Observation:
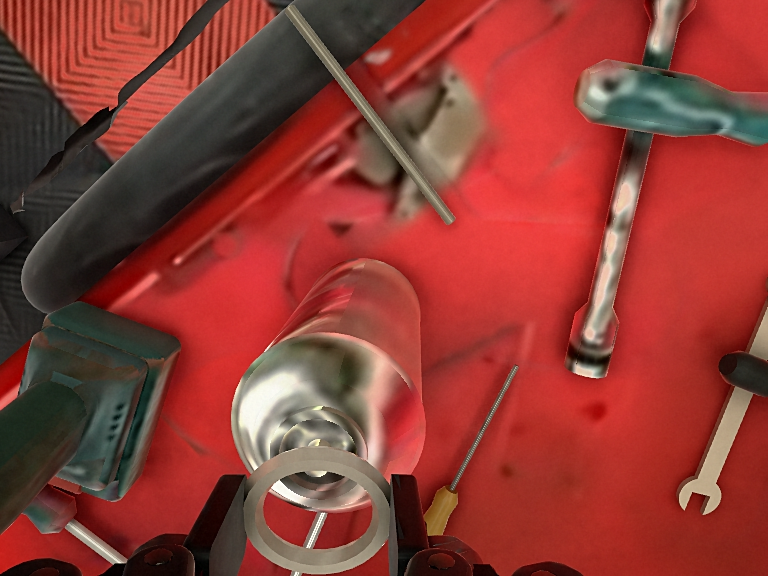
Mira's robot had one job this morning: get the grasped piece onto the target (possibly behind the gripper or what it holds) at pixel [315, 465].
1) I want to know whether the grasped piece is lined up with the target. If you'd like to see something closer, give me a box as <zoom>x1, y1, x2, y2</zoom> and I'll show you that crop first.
<zoom>230, 326, 480, 576</zoom>
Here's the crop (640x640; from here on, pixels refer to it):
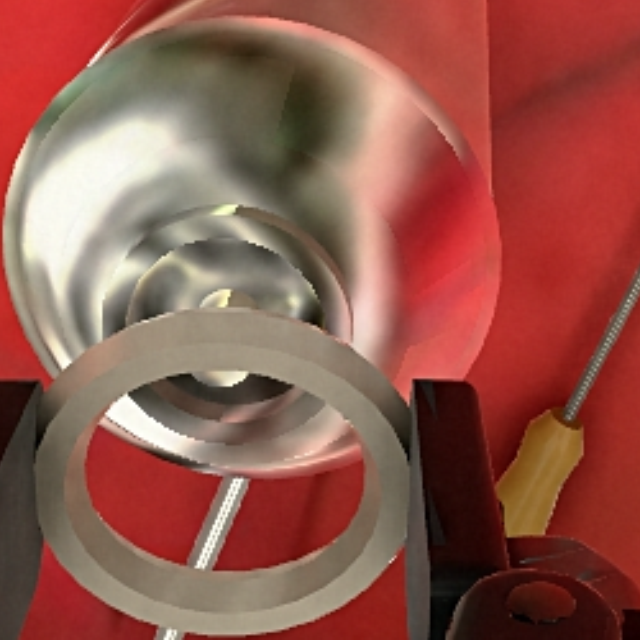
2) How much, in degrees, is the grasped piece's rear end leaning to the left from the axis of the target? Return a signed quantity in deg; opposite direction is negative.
-6
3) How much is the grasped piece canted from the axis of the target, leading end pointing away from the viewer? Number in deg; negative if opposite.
-9
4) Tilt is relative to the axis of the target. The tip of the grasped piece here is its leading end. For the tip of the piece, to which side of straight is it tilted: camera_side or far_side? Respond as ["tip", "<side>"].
["tip", "camera_side"]
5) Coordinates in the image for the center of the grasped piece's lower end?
(227, 456)
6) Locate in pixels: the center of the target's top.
(218, 356)
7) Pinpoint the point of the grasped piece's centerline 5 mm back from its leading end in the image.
(223, 492)
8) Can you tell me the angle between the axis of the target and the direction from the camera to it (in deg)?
31
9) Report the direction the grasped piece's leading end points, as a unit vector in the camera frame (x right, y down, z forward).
[-0.02, -0.39, 0.92]
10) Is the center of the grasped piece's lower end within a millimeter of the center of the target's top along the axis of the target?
no
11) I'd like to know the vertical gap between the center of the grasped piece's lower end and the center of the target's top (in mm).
18.0
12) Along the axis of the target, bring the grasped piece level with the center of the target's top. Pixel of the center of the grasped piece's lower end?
(252, 366)
